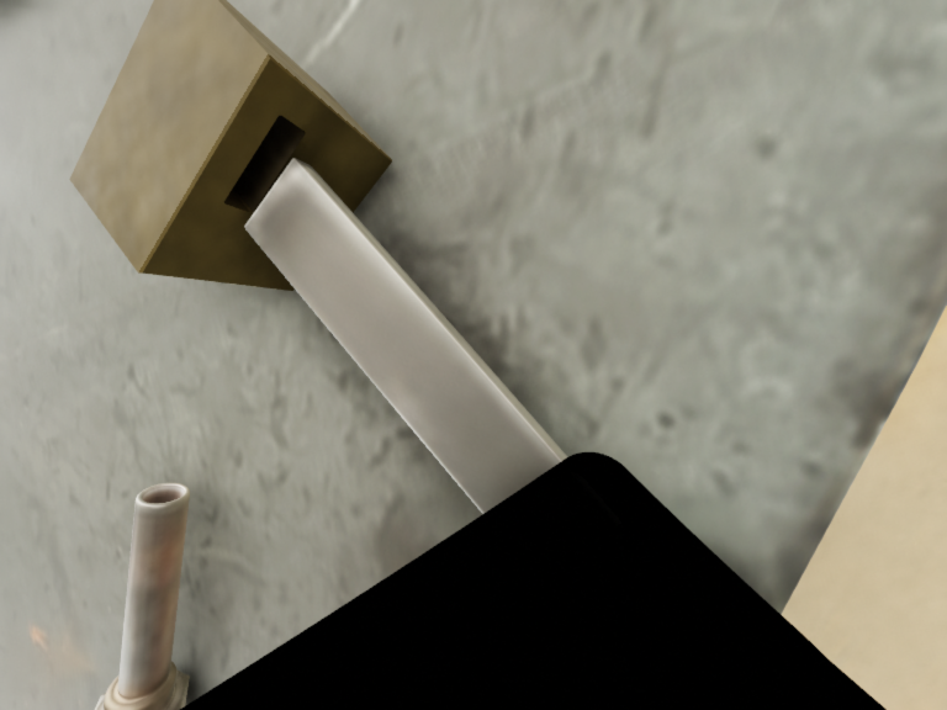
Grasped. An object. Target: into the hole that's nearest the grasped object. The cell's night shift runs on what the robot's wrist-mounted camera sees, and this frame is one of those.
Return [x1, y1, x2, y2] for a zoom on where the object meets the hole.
[120, 30, 510, 420]
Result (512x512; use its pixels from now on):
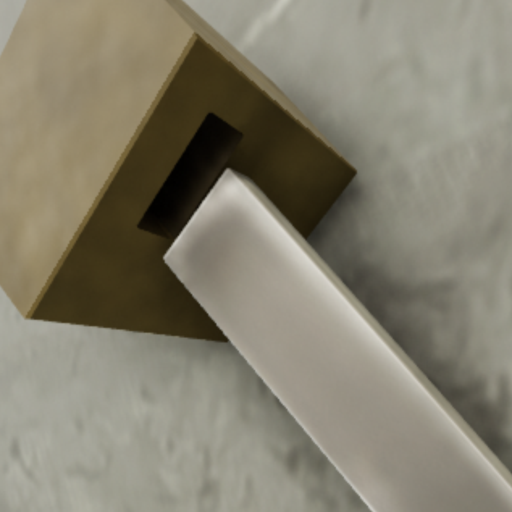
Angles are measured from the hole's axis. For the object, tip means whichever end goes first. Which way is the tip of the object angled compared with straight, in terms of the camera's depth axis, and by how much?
Toward the camera, 6°
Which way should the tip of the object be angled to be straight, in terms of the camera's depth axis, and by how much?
Away from the camera, 6°
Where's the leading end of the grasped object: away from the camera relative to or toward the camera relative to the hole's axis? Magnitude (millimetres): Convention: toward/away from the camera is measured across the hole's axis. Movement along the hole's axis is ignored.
5 mm away
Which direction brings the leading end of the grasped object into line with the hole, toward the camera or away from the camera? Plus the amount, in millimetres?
5 mm toward
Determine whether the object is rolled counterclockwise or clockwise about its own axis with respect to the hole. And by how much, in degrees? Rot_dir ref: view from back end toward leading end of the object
1° counterclockwise
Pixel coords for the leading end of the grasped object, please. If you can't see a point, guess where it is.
[204, 216]
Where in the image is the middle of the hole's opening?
[190, 181]
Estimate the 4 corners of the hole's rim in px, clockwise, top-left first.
[209, 110], [244, 134], [173, 240], [135, 227]
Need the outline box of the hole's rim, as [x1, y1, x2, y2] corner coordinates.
[135, 110, 244, 240]
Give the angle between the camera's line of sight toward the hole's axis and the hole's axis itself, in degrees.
44
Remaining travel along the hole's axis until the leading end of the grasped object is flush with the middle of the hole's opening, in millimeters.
2 mm
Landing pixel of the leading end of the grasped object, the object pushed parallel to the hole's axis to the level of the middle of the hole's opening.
[197, 208]
